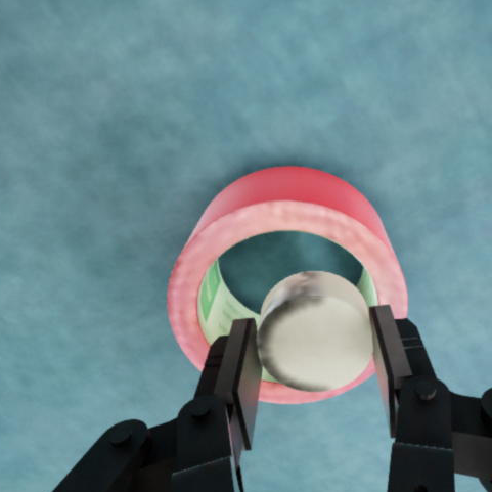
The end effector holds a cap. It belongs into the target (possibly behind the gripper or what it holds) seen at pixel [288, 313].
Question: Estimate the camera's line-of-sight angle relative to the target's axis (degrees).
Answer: 34
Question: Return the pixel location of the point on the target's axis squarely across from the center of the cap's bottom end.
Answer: x=286, y=335
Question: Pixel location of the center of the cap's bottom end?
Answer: x=314, y=317
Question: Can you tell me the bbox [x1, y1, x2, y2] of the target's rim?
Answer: [196, 230, 379, 384]
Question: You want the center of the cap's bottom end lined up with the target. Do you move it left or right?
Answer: Left
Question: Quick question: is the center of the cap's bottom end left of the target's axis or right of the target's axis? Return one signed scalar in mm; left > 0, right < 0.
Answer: -10
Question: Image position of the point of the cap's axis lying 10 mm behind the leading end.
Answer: x=314, y=333
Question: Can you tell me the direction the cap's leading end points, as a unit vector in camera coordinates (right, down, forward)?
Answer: [-0.01, -0.39, 0.92]
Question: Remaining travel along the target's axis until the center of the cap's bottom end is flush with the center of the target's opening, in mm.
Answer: 14 mm
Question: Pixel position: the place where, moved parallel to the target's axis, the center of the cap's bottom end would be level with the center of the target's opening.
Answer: x=313, y=297
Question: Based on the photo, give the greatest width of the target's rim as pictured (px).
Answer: 183
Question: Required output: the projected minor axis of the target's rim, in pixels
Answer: 153
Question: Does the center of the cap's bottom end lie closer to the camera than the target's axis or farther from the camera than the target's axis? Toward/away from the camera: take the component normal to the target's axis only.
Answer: Closer
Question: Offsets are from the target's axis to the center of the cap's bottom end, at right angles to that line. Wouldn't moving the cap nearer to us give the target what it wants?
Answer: No
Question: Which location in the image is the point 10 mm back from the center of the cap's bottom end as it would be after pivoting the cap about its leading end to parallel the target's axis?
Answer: x=314, y=333
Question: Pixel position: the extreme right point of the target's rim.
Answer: x=379, y=314
